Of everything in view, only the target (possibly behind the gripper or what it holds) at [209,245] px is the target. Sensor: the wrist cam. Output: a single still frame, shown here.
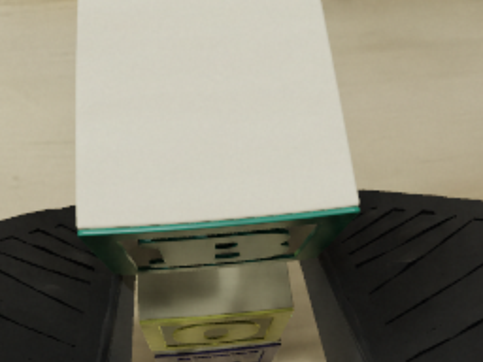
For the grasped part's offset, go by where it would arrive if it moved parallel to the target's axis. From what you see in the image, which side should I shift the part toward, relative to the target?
The right

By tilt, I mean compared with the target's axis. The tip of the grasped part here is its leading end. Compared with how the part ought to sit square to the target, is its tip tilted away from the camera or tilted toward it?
Away from the camera

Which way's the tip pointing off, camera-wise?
Away from the camera.

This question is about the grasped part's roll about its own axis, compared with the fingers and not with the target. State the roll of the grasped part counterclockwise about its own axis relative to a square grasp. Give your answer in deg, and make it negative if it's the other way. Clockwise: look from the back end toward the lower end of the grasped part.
1.2
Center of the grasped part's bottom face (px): (206, 171)
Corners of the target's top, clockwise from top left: (131, 180), (273, 171), (295, 311), (138, 324)
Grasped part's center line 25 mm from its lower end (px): (207, 106)
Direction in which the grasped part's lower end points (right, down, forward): [-0.07, 0.51, 0.86]
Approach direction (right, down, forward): [-0.07, 0.65, 0.76]
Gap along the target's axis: 32 mm
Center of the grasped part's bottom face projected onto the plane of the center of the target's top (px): (206, 244)
